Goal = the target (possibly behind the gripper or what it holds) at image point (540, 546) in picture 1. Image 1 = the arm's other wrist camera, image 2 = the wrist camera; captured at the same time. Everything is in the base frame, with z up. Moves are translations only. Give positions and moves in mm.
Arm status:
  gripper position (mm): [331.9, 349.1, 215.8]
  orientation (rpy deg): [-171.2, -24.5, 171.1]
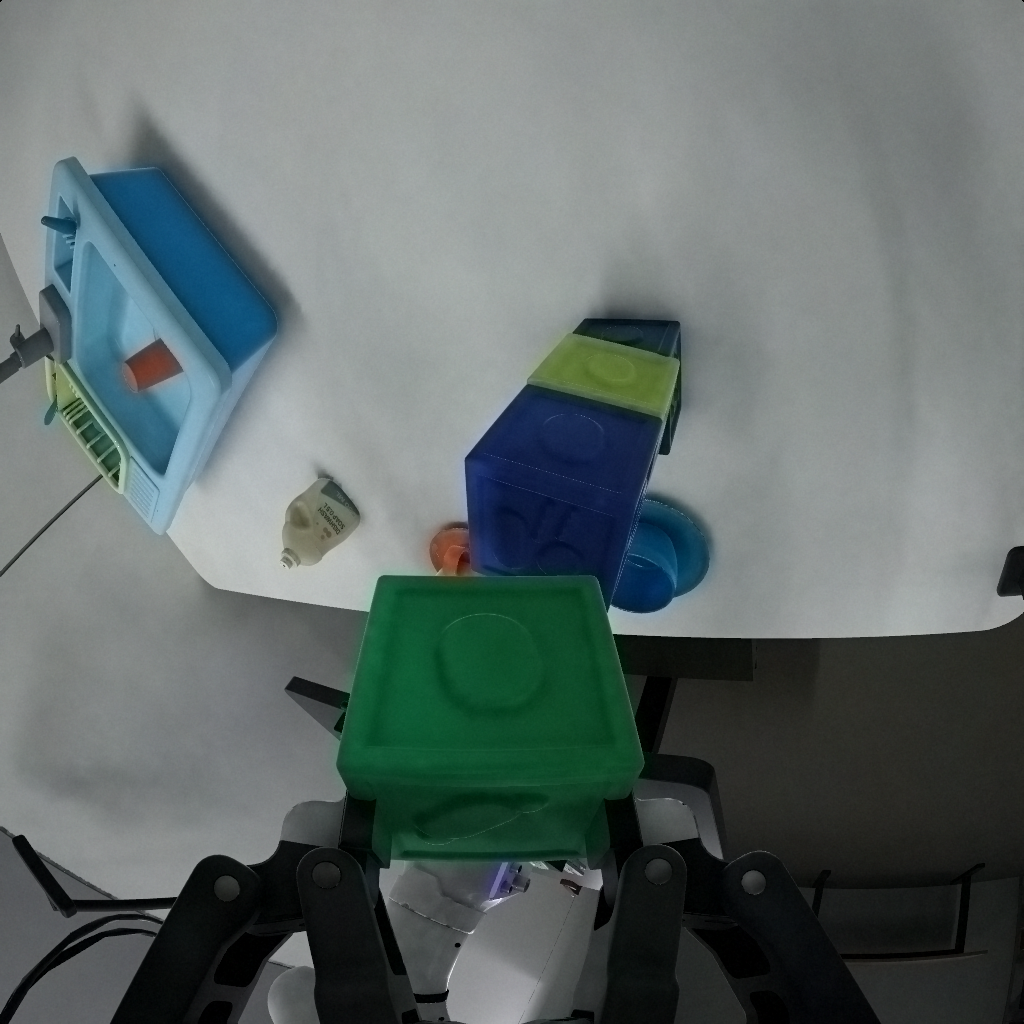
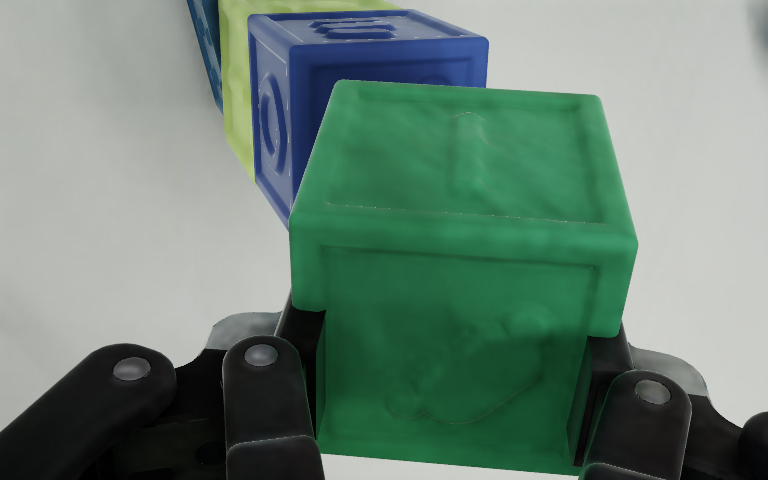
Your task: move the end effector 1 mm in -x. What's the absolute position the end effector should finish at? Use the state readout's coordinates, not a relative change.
[330.9, 349.1, 215.8]

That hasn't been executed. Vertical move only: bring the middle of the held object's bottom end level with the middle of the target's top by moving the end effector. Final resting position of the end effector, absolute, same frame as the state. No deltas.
[331.9, 349.1, 174.6]
